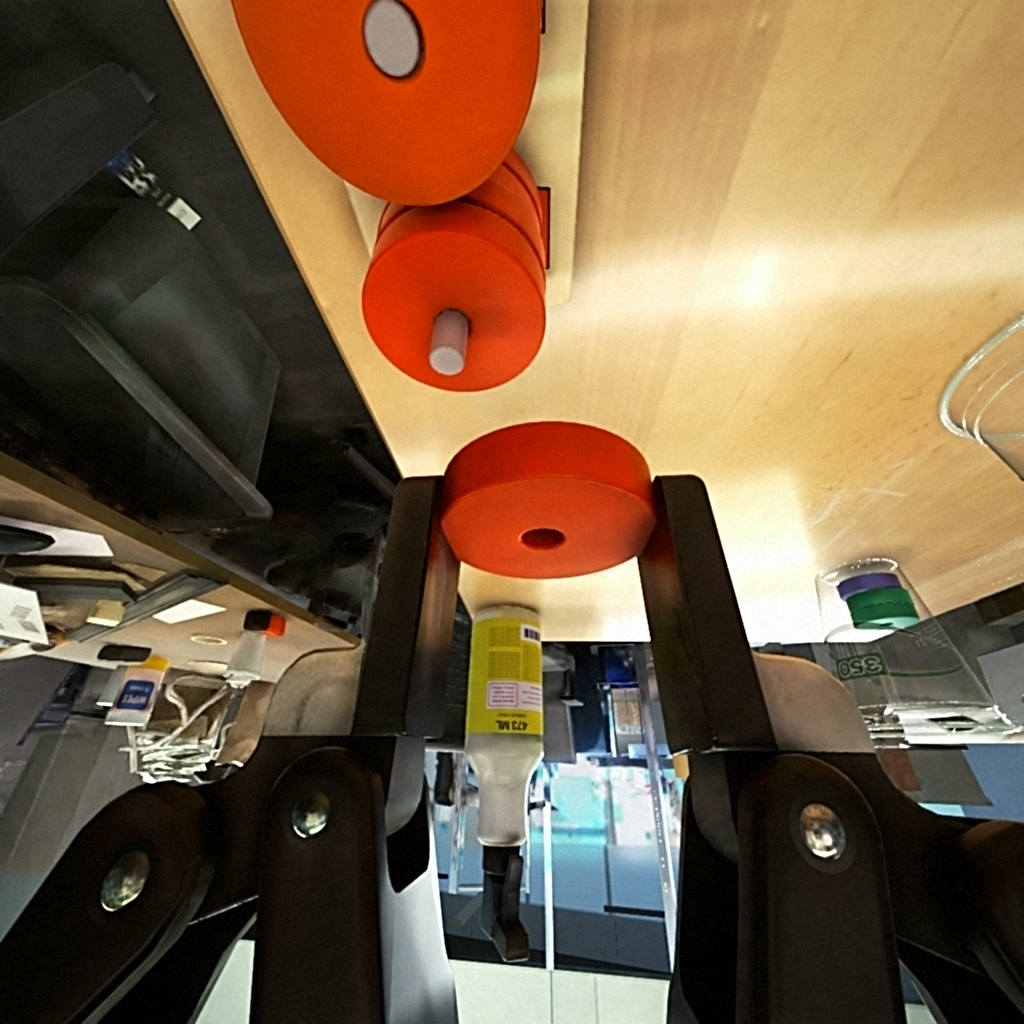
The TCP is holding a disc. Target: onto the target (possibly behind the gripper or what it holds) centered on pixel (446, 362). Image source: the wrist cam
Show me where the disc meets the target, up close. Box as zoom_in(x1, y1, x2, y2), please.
zoom_in(430, 300, 730, 600)
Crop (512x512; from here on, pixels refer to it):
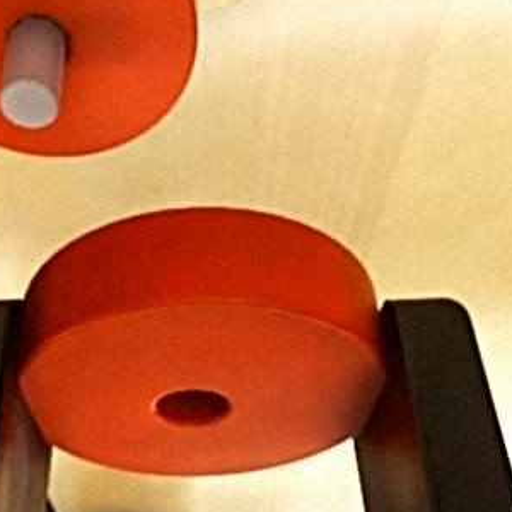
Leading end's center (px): [196, 323]
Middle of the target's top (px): [28, 106]
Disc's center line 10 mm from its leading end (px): [199, 406]
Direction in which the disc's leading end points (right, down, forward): [0.01, -0.86, 0.51]
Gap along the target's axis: 23.3 mm
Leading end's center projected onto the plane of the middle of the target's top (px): [191, 163]
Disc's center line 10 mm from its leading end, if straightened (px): [198, 407]
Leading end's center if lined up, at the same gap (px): [6, 273]
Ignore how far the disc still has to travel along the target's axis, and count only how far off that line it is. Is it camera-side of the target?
No.
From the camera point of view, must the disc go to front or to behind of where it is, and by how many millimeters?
To front, 7.2 mm
